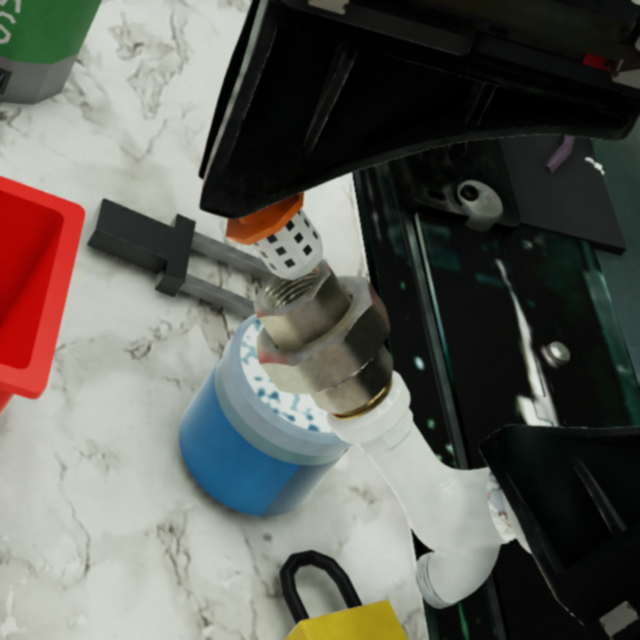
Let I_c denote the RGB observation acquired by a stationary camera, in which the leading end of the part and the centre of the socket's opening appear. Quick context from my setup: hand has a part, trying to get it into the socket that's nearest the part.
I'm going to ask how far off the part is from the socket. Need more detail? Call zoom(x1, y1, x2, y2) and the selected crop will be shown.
zoom(230, 200, 410, 380)
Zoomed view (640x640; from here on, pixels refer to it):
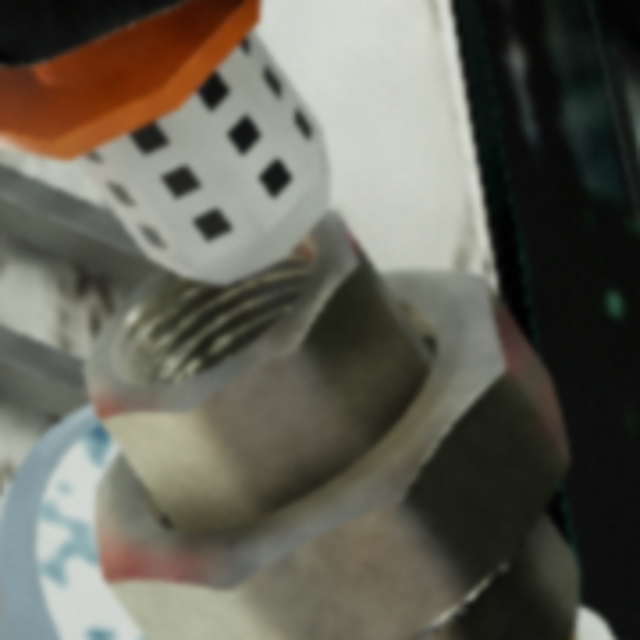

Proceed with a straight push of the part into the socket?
Not yet. Swing the part's back end 3° away from the camera, pivoting on its leading end. Move the part 7.1 mm left. Then guide it straight in.

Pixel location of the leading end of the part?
[259, 225]

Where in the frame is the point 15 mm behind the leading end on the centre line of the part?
[166, 97]

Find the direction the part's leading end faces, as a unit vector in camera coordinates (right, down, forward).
[0.51, 0.69, 0.51]

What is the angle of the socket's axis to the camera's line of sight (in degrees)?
64

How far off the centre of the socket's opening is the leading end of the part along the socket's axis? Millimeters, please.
3.7 mm

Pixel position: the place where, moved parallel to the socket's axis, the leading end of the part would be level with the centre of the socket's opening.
[281, 258]
